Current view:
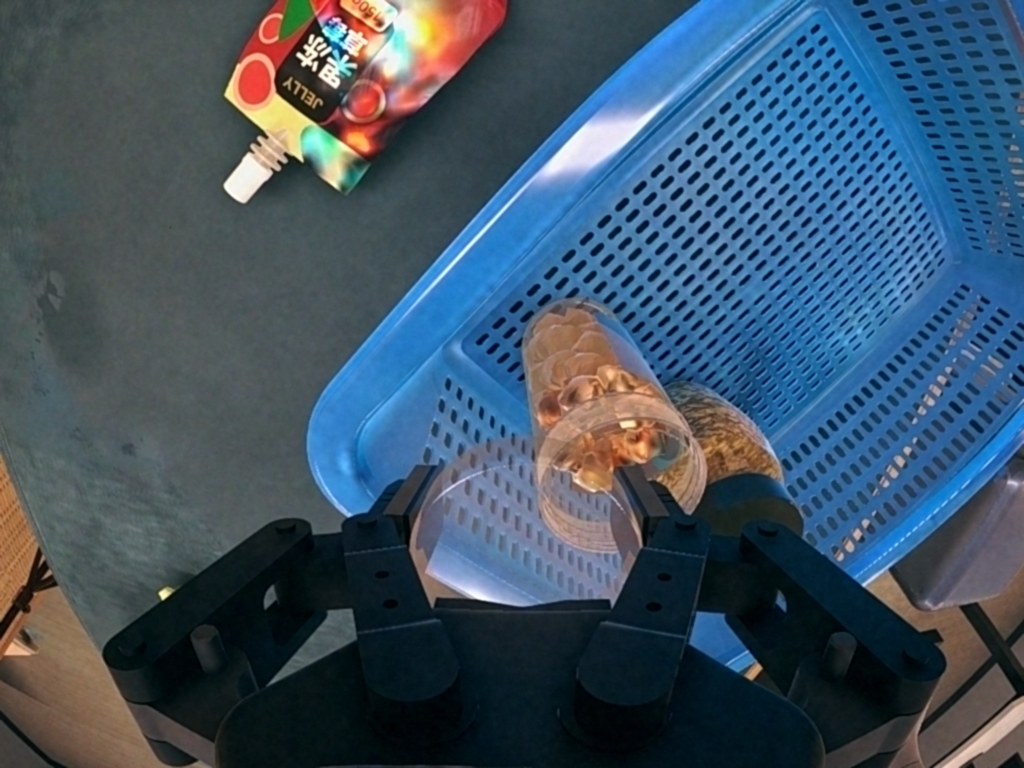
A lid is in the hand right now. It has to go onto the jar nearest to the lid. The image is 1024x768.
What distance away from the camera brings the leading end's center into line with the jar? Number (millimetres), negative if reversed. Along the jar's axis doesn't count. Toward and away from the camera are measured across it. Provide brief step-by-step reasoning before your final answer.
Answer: Leading end at (526, 536), jar at (625, 492)
Gap along the axis ≈ 27.1 mm
Pushed straight on, it lands at (520, 472)
Its miss has a component of 42.7 px closer to the camera
Scale that way ≈ 2.53 px/mm
Offset = 42.7 / 2.53 = 16.9 mm
Answer: 16.9
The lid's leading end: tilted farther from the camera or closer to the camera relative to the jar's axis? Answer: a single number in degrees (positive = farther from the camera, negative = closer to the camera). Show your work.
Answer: If it were straight, the lid would be seen about 44° from end-on
It's seen about 30° from end-on
Its rear end leans 44 - 30 = 14° closer to the camera, so its leading end points farther from the camera
Answer: 14
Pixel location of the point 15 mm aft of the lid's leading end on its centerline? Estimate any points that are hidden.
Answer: (526, 568)
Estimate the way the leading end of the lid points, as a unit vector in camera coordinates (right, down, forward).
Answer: [0.03, -0.22, 0.97]
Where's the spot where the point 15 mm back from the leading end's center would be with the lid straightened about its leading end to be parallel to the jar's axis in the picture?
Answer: (530, 580)
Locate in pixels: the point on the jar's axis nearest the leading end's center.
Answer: (645, 553)
